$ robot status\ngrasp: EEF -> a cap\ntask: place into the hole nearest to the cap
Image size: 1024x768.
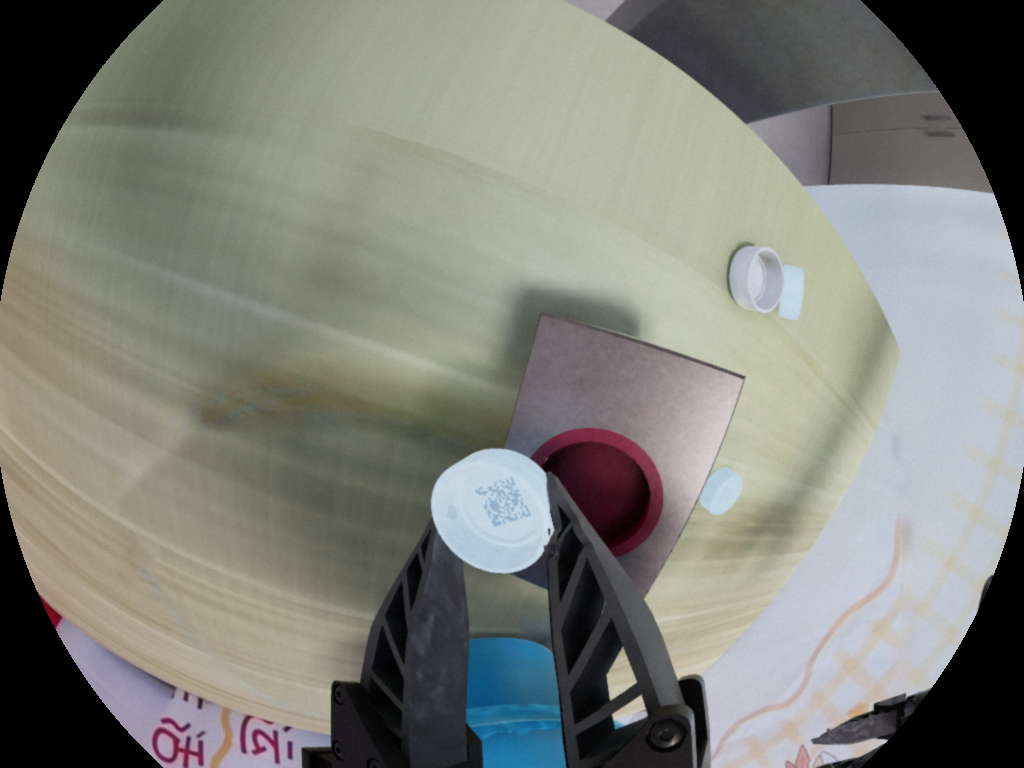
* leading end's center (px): [504, 501]
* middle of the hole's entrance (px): [589, 499]
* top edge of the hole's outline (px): [593, 441]
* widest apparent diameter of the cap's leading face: 113 px
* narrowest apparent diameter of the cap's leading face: 95 px
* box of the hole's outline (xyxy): [532, 441, 650, 550]
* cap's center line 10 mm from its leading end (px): [489, 516]
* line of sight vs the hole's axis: 25°
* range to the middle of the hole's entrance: 11.0 cm
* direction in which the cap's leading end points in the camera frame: [0.35, -0.11, 0.93]
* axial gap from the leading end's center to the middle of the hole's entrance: 13.6 mm
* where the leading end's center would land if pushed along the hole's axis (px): [520, 484]
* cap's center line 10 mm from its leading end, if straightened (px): [489, 516]
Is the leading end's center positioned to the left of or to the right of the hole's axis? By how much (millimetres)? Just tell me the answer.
left, 22.1 mm
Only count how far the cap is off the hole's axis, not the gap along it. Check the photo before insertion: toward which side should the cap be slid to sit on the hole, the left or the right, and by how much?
The right, 22.1 mm
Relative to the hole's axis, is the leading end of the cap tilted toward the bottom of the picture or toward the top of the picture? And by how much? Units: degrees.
up, 1°
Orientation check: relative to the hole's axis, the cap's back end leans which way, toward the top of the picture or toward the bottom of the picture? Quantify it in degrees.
down, 1°
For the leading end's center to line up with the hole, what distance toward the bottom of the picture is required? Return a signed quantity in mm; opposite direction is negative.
2.1
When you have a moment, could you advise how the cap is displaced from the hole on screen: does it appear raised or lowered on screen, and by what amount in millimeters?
Raised, 2.1 mm
